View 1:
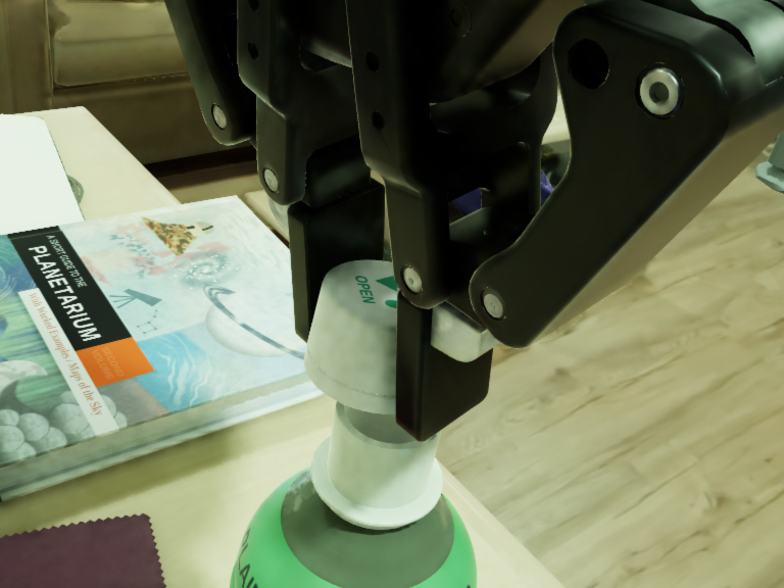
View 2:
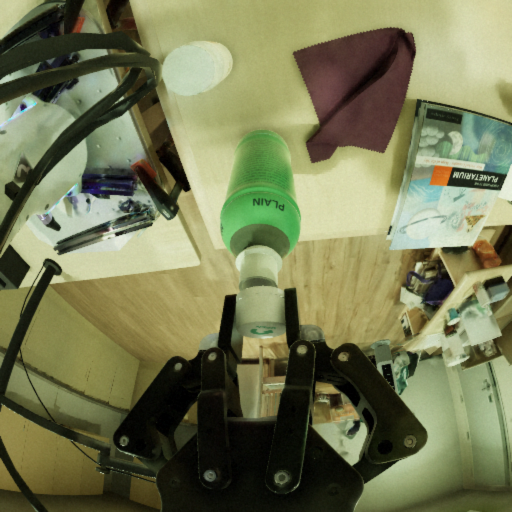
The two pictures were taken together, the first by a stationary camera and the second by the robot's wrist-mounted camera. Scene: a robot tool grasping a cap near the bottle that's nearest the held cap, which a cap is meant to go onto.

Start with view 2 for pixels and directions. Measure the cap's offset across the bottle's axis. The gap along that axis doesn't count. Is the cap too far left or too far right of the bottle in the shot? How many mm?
Right, 2.3 mm
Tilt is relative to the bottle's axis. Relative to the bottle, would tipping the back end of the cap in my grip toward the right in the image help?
No
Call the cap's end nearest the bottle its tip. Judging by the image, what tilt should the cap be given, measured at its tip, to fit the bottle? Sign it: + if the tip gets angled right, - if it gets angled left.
3°
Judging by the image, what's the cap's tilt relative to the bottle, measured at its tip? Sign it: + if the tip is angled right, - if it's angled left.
-3°
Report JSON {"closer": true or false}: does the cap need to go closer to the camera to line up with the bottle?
{"closer": false}
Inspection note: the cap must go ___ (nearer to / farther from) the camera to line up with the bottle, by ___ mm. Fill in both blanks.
Farther from, 5.4 mm
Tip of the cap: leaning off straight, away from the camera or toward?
Toward
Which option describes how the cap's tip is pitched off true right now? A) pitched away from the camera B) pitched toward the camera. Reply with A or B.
B
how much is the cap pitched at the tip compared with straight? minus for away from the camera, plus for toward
+6°
